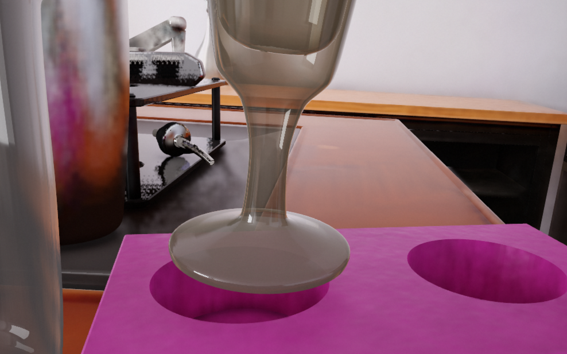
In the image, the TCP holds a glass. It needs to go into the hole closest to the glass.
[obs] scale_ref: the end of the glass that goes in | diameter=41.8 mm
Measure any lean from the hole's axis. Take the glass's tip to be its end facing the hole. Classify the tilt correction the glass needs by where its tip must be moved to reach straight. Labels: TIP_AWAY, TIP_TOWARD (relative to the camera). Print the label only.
TIP_TOWARD

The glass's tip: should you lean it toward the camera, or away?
toward

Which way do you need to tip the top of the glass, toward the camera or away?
away

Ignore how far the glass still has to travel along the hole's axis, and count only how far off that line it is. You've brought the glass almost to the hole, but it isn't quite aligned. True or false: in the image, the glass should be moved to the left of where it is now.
True

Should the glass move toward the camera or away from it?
away

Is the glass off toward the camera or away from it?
toward

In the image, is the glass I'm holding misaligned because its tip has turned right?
No

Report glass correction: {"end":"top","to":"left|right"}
{"end":"top","to":"left"}
